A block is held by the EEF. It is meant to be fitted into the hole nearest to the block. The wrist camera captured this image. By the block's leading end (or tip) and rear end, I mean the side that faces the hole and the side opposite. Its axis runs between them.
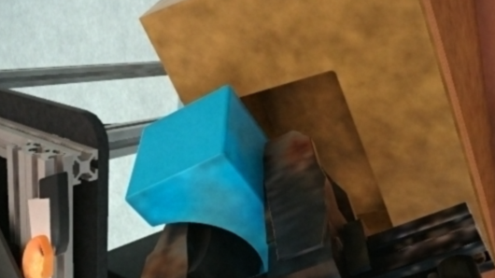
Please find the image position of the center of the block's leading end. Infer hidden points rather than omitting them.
(242, 178)

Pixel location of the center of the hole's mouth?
(320, 171)

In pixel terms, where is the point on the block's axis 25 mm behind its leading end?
(239, 240)

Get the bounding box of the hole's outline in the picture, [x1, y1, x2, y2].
[236, 69, 398, 252]

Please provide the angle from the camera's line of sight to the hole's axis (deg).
35.3°

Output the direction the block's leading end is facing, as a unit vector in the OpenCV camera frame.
[0.05, -0.63, 0.77]

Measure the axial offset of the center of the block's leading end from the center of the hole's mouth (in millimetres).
14.4 mm

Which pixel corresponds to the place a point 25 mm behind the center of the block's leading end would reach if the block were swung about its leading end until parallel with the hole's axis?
(218, 232)

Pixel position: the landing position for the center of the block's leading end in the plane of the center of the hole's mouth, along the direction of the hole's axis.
(253, 153)

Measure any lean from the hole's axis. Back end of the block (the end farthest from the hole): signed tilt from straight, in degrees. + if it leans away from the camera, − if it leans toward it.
2.8°

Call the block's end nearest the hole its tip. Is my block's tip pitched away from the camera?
No.

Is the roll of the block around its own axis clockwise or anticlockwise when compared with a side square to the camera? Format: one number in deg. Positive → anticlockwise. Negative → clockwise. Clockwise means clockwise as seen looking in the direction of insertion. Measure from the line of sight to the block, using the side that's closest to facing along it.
32.5

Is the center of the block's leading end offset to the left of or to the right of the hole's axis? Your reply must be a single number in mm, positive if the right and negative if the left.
-22.0

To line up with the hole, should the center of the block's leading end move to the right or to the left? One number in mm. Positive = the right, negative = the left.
22.0

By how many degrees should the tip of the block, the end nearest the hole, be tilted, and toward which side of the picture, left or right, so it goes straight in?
14.0° to the right

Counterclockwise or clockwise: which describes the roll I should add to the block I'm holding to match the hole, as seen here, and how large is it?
Clockwise, 6.1°.

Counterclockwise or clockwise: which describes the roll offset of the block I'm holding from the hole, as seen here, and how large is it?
Counterclockwise, 6.1°.
